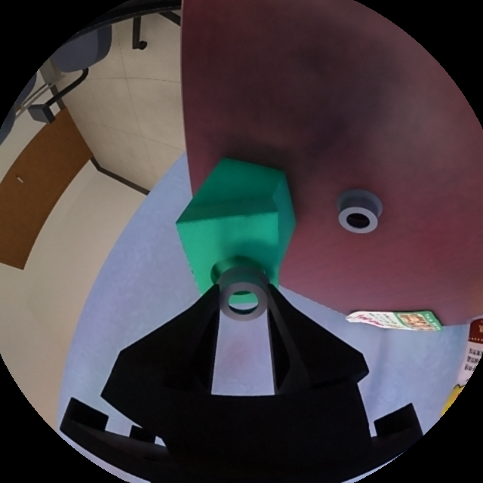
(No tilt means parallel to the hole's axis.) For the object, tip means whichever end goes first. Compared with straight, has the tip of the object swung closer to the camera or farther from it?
farther
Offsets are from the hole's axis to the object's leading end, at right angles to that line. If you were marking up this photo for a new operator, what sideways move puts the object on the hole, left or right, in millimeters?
Left, 4.1 mm
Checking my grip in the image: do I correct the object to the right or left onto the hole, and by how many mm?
Left, 4.1 mm
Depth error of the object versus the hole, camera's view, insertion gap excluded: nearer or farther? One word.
farther
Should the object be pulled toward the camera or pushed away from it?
pulled
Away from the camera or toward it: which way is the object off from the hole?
away
